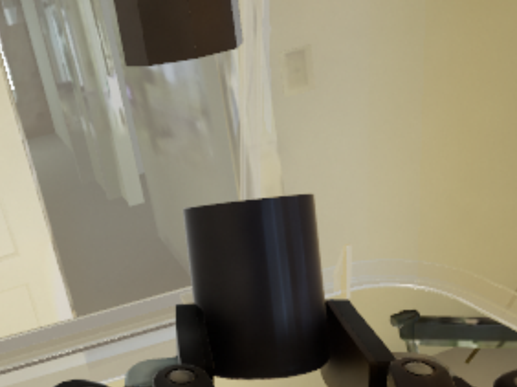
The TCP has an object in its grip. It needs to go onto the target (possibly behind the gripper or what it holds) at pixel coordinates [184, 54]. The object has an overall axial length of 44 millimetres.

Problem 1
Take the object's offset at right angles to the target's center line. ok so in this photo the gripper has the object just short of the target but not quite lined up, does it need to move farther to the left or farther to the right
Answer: farther to the left
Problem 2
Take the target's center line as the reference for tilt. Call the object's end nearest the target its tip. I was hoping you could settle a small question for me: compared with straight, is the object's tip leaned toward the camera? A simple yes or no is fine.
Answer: No
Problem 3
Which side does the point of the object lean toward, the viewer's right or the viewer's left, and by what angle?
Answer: The viewer's right, 2.0°
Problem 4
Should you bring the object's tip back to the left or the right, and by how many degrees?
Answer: The left, 2.0°
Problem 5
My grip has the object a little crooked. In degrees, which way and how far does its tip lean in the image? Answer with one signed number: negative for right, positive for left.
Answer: -2.0°
